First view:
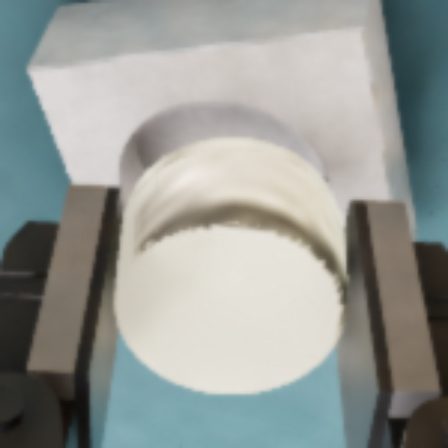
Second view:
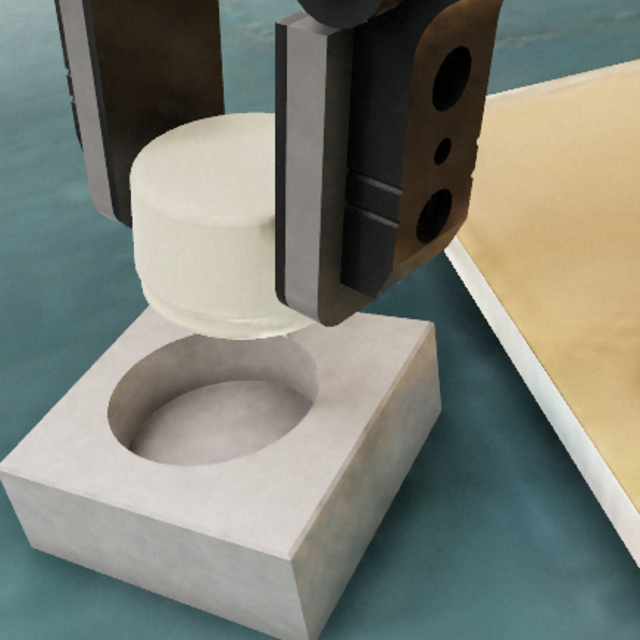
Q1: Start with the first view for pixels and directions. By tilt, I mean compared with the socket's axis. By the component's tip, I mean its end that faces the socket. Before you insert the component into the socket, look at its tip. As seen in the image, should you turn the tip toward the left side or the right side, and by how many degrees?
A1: The right side, 8 degrees

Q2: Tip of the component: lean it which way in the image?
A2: Right

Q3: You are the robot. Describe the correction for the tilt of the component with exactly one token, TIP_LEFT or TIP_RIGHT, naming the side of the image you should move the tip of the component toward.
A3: TIP_RIGHT

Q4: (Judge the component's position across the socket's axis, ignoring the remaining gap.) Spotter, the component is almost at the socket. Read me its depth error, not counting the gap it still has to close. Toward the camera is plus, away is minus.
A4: +8.7 mm

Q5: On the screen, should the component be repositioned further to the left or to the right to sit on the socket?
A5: It should be repositioned further to the left.

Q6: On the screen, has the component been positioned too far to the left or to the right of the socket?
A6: It has been positioned too far to the right.

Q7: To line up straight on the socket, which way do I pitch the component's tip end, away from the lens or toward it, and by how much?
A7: Toward the lens, 5°

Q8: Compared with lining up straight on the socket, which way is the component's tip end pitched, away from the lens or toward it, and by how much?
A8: Away from the lens, 5°

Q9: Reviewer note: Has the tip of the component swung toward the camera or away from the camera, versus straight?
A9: The tip has swung 5° away from the camera.
